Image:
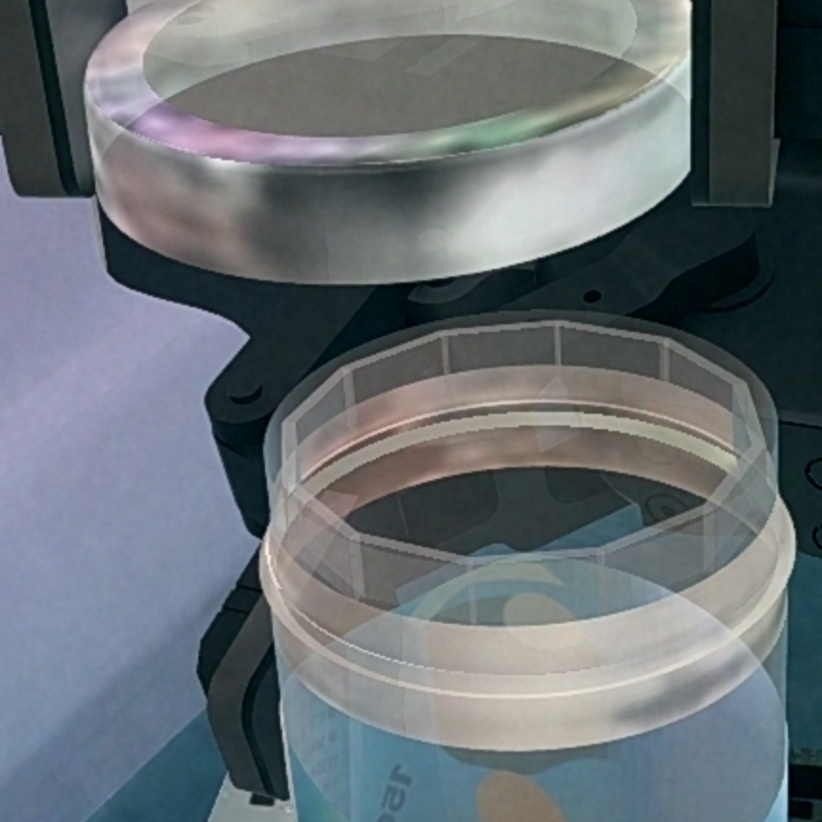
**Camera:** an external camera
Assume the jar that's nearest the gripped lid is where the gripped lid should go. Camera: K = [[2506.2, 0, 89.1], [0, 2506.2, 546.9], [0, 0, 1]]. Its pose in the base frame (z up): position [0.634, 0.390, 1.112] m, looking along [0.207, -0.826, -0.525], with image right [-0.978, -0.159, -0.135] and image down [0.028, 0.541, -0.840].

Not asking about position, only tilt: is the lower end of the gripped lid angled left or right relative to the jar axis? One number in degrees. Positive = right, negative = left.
0

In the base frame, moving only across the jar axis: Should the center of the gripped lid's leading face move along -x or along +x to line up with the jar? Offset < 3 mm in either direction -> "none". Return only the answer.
-x

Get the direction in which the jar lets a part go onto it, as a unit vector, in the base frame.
[0.00, 0.00, -1.00]

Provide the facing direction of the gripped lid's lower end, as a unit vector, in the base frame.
[0.01, 0.00, -1.00]

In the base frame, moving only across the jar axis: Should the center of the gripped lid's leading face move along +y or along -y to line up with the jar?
-y

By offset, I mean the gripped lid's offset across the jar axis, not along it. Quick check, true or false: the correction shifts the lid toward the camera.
False

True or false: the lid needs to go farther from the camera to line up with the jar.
True
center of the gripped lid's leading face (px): (392, 147)
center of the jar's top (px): (516, 436)
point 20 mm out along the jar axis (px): (507, 259)
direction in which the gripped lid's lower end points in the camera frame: [0.13, 0.84, 0.53]
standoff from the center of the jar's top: 36 mm
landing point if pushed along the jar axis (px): (418, 477)
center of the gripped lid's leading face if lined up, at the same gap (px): (499, 109)
